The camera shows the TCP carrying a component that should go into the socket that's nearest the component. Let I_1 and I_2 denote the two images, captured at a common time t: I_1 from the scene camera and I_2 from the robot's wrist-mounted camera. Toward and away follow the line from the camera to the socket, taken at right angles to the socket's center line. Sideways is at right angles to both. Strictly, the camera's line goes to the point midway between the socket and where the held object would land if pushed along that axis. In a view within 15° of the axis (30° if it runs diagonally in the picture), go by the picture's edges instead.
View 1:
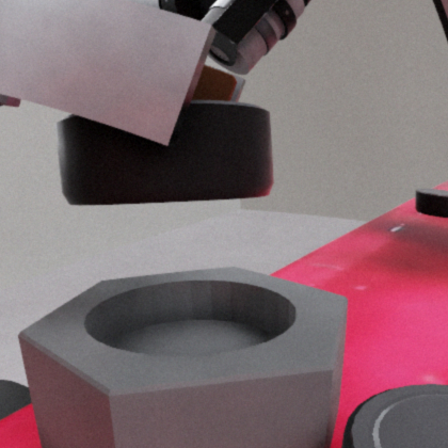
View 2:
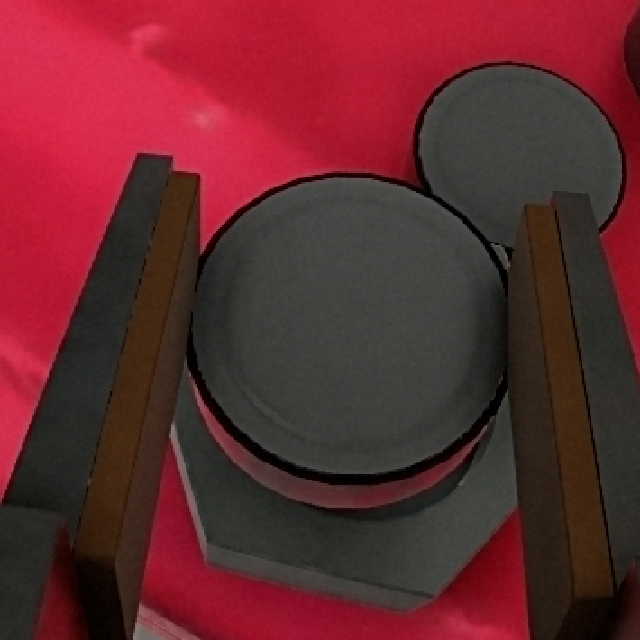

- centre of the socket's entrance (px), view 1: x=189, y=310
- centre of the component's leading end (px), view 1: x=168, y=196
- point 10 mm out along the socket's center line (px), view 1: x=185, y=252
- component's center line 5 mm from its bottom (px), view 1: x=166, y=166
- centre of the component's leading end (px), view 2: x=345, y=362
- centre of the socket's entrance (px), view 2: x=365, y=386
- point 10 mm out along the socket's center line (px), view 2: x=377, y=364
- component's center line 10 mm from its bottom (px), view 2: x=350, y=332
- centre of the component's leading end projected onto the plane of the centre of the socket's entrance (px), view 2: x=327, y=405
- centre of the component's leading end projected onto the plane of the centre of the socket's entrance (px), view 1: x=178, y=301
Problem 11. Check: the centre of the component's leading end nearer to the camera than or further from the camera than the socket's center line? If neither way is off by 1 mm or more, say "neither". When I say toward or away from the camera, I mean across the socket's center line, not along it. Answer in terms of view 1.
further
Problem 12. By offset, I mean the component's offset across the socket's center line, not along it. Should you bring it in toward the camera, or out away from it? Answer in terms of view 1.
In toward the camera
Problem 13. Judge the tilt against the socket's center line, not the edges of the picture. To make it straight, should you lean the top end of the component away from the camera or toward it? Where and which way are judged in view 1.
toward
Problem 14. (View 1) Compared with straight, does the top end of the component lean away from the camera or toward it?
away
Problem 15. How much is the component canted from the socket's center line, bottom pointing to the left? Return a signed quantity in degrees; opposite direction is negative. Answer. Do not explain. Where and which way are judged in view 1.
2
